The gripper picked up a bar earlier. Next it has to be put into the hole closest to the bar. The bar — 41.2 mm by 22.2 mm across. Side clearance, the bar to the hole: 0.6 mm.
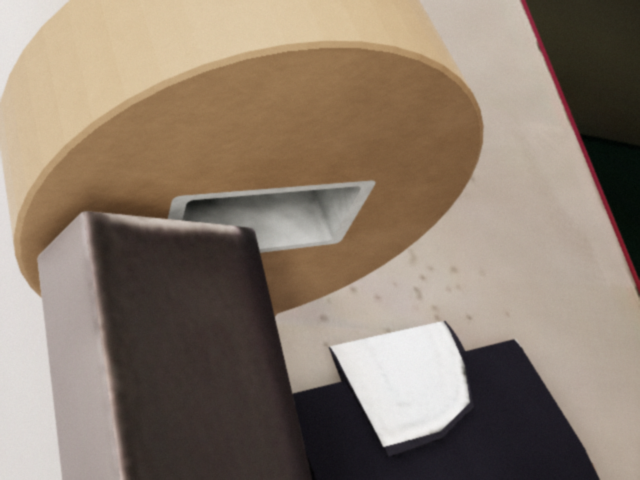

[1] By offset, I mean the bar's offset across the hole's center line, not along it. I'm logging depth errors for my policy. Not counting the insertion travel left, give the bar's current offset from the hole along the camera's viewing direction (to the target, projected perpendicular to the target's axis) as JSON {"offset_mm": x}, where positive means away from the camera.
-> {"offset_mm": -11.9}
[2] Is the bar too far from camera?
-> No
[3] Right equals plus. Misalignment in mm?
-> -26.0 mm
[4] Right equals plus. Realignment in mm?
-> 26.0 mm
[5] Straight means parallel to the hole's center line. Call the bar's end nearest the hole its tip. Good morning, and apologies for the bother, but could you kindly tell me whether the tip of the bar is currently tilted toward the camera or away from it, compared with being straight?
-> Toward
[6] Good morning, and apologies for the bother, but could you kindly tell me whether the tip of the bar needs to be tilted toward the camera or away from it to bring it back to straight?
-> Away
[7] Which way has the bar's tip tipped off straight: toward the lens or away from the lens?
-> Toward the lens, by 8.5°.
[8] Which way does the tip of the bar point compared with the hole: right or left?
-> Right
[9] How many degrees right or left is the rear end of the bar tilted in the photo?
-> 4.6° left.
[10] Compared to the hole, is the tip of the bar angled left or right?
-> Right.
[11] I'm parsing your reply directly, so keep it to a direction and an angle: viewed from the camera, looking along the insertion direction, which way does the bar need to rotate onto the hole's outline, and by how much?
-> counterclockwise 20.8°
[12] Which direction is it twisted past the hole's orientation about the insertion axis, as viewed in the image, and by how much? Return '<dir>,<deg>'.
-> clockwise,20.8
